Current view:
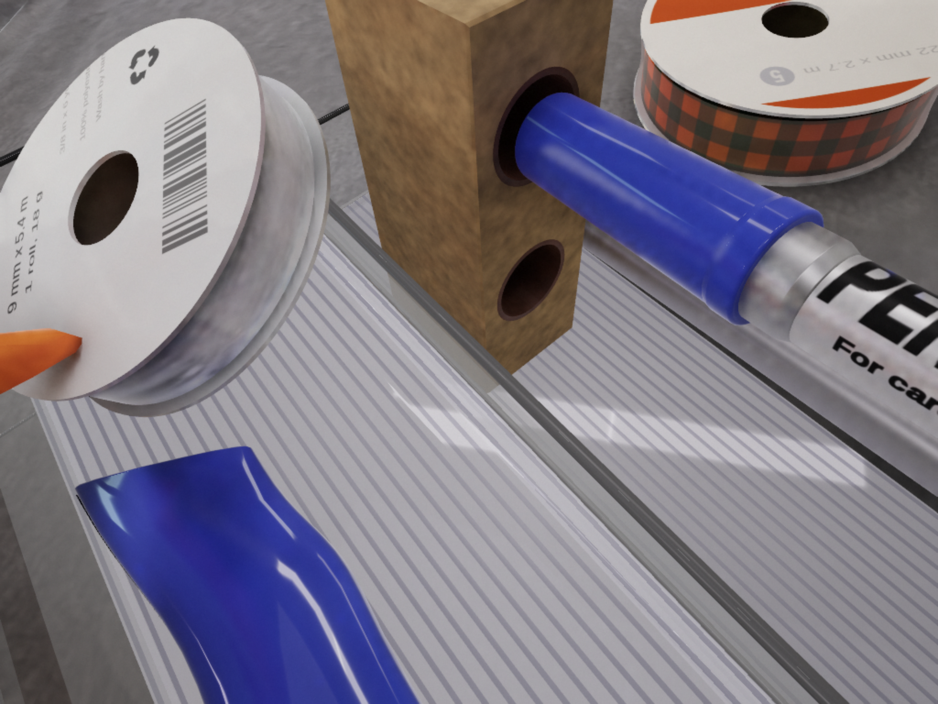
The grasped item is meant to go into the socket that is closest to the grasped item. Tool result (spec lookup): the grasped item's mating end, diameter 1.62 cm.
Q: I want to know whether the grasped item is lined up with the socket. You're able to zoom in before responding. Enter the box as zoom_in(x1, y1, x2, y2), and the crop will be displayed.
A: zoom_in(438, 0, 938, 500)
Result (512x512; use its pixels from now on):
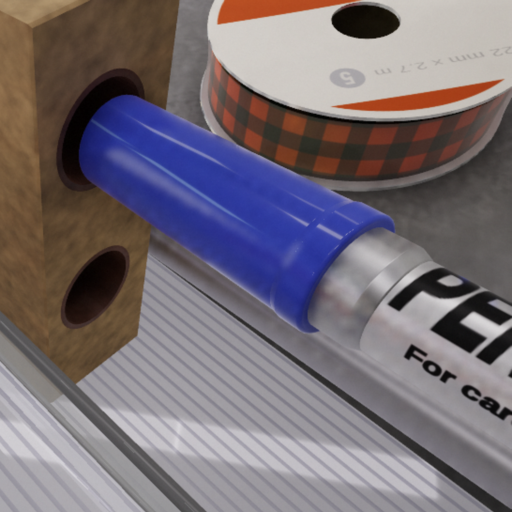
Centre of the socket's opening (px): (102, 133)
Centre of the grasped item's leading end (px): (113, 140)
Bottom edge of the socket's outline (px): (75, 183)
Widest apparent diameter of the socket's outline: 118 px
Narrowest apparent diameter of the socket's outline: 64 px
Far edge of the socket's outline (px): (127, 147)
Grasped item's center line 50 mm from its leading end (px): (367, 290)
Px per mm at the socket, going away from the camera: 3.3
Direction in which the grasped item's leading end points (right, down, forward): [-0.55, -0.58, 0.60]
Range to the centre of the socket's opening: 11.7 cm
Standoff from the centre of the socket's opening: 3.0 mm
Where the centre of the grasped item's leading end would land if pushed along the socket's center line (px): (101, 133)

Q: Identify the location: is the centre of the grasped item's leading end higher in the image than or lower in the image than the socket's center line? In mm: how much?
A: Lower, 0.1 mm

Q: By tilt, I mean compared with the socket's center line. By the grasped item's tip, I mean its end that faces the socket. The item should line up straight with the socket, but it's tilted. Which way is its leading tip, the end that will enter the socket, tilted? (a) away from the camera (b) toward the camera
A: a

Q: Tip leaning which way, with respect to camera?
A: Away from the camera.
